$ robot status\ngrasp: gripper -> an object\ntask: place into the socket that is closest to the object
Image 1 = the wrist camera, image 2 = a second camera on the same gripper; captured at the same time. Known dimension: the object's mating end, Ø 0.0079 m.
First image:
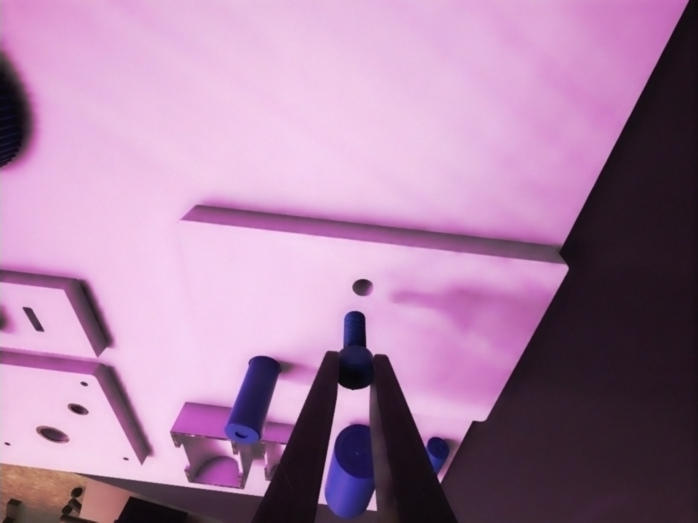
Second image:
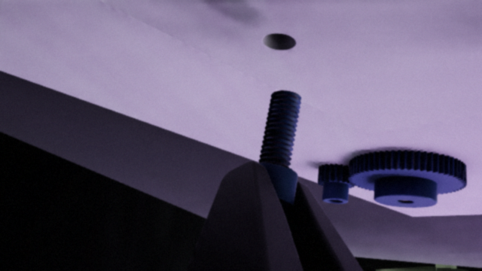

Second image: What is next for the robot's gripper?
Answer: Tilt the object's rear end 4 degrees to the right, pivoting on its leading end. Shift the object 3.4 mm to the left. Then slide it straight in.
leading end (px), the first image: (354, 317)
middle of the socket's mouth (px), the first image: (363, 287)
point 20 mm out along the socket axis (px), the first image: (360, 322)
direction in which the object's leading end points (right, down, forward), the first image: [0.01, -0.53, 0.84]
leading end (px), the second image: (286, 96)
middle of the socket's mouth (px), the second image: (278, 42)
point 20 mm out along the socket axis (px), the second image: (271, 111)
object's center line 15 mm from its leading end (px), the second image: (276, 151)
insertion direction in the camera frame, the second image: [0.12, -0.95, 0.30]
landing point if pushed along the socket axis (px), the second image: (291, 43)
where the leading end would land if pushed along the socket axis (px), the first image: (357, 291)
